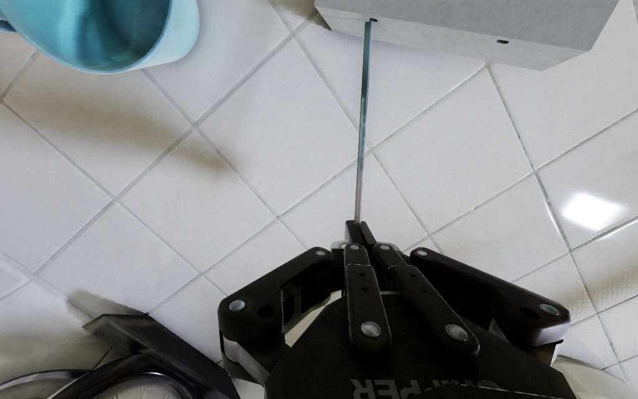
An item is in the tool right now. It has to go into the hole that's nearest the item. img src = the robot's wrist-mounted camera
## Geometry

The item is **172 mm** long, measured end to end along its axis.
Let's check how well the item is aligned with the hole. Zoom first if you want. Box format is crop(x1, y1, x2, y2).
crop(320, 0, 420, 100)
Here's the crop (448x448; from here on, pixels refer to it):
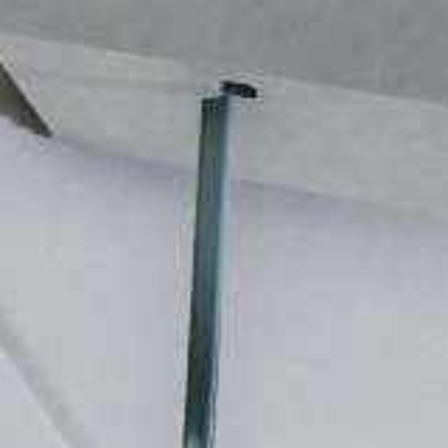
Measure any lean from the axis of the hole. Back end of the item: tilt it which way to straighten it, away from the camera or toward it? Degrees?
Away from the camera, 13°
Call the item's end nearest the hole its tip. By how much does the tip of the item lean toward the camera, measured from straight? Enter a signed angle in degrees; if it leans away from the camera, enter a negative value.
-13°
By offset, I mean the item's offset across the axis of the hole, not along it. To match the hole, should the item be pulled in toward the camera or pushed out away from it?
Pulled in
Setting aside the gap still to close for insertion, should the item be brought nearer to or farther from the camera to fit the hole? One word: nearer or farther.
nearer
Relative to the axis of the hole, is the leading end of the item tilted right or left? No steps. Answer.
left
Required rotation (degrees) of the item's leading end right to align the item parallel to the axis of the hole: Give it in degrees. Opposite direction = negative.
13
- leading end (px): x=217, y=102
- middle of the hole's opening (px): x=234, y=89
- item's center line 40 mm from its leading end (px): x=200, y=411
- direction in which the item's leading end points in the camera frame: [0.03, -0.99, -0.12]
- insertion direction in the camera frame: [0.25, -0.90, -0.35]
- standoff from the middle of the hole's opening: 1.3 mm
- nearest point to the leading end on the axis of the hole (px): x=231, y=100
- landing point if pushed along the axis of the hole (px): x=220, y=91
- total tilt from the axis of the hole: 19°
